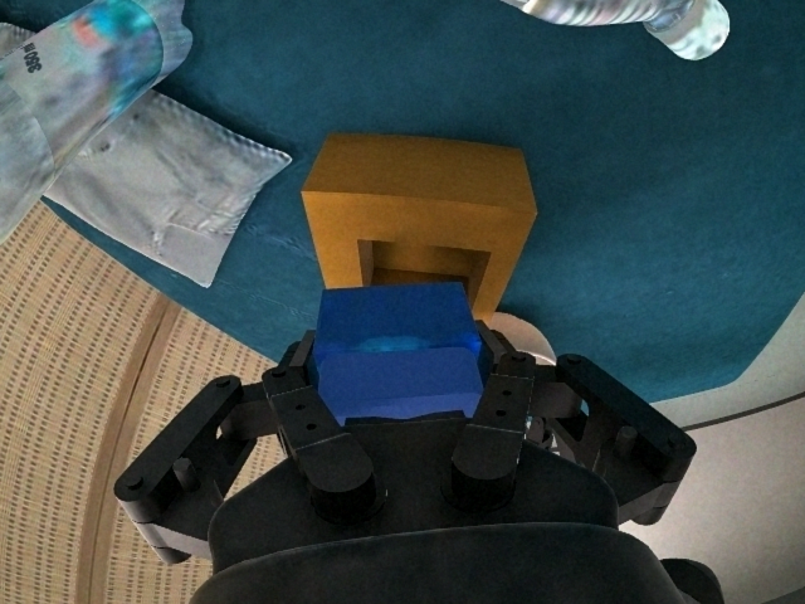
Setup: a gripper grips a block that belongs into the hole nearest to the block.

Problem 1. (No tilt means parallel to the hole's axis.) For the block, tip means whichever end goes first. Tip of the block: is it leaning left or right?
Left.
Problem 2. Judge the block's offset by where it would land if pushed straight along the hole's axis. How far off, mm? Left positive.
11 mm
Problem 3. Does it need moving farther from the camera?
Yes.
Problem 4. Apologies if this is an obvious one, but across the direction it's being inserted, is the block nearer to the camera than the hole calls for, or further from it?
nearer
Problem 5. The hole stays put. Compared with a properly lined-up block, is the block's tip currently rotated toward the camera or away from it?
The tip is rotated 19° away from the camera.
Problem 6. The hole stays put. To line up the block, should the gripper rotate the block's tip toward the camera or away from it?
Rotate the tip 19° toward the camera.
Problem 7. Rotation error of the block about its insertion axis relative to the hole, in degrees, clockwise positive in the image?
-2
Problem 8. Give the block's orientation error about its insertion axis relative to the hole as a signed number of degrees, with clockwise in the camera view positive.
-2°
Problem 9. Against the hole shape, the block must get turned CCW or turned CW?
CW
